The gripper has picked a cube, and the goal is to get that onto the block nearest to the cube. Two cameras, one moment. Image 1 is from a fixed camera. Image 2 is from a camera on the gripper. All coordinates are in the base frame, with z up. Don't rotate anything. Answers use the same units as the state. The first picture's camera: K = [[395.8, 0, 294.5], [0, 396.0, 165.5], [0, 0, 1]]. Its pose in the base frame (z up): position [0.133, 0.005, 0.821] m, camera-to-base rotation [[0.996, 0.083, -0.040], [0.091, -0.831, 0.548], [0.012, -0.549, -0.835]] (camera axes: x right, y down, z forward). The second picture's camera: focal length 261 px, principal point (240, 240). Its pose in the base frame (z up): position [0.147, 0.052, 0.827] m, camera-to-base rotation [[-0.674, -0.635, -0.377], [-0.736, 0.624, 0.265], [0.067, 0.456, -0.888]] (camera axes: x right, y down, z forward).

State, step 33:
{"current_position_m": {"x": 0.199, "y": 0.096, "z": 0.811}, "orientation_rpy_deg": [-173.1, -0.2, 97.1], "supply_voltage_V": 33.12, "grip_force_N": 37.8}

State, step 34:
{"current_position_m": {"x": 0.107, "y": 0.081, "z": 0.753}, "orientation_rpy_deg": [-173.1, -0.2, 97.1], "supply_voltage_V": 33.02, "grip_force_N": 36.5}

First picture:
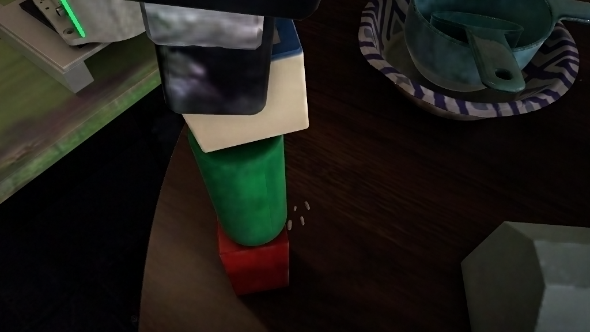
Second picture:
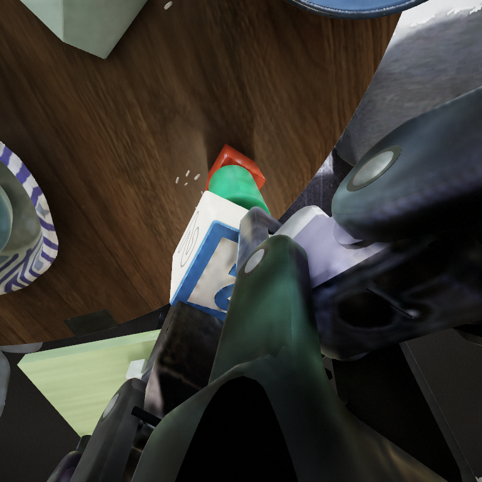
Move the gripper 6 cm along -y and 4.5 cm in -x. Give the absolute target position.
{"x": 0.062, "y": 0.021, "z": 0.753}

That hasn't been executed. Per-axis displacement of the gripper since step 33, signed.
{"x": -0.092, "y": -0.015, "z": -0.058}

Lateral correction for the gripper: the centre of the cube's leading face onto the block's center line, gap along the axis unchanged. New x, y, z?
{"x": 0.104, "y": 0.075, "z": 0.753}
